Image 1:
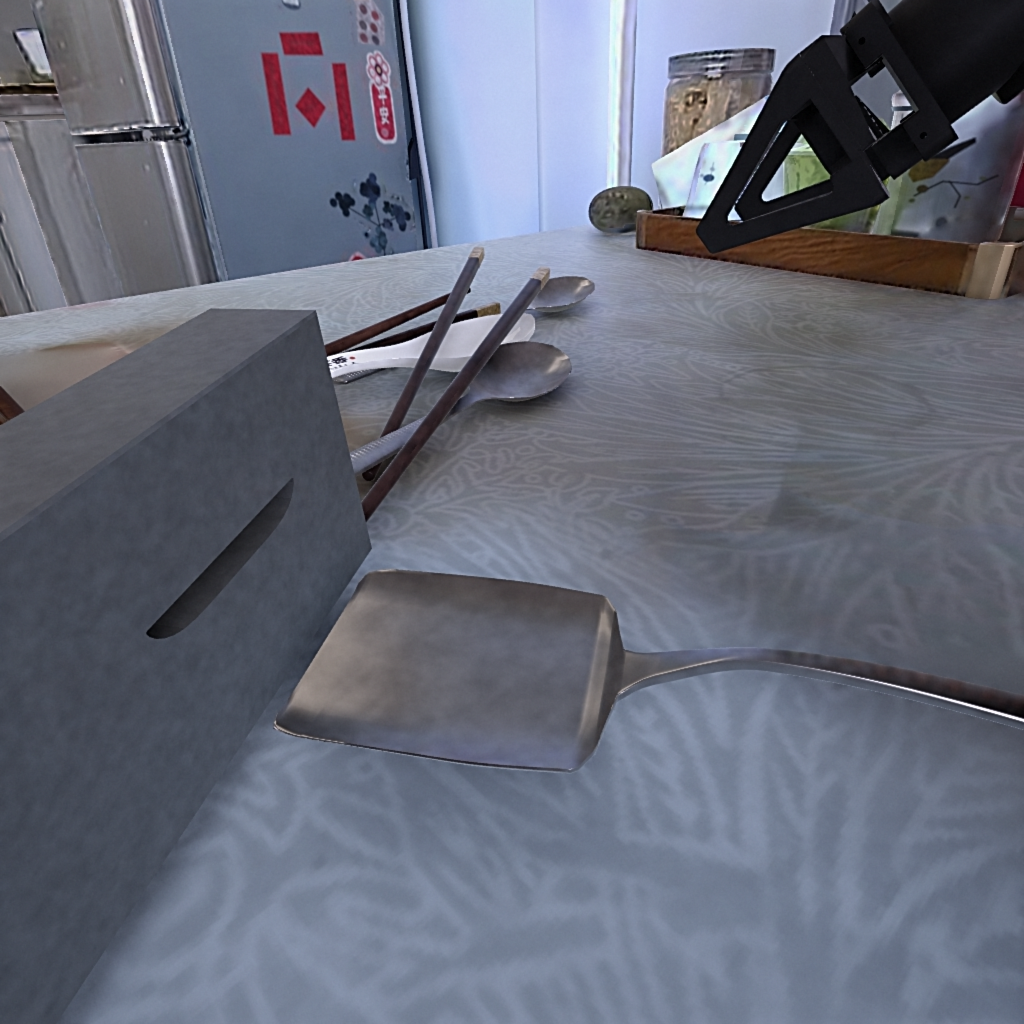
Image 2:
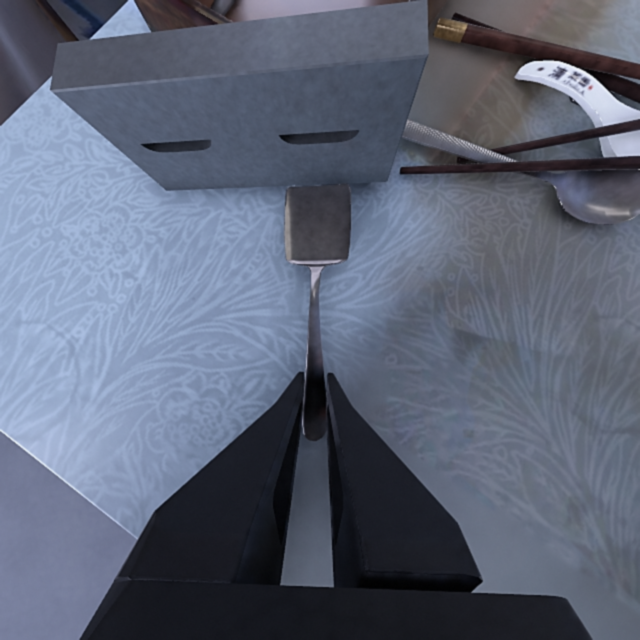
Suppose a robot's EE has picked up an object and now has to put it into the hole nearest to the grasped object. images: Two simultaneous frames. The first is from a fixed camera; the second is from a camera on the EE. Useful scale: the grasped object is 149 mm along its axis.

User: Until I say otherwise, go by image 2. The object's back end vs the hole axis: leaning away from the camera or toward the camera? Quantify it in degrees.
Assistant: toward, 1 degree
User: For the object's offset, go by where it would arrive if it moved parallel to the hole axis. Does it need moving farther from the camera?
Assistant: No.
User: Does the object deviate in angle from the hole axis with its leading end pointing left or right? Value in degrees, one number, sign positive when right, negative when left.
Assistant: -1
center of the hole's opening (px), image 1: (235, 556)
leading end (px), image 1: (323, 643)
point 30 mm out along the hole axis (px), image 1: (402, 576)
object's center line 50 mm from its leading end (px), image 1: (612, 677)
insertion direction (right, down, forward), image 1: [-0.97, -0.09, 0.24]
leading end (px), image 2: (317, 185)
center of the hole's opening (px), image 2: (318, 138)
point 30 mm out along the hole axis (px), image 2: (317, 191)
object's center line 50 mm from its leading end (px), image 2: (316, 265)
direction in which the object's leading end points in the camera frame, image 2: [0.01, -0.99, 0.10]
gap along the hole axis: 13 mm
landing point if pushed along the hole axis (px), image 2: (318, 165)
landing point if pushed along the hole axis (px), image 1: (257, 633)
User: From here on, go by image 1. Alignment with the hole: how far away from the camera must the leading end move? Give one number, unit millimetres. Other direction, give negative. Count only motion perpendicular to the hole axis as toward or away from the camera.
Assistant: -11
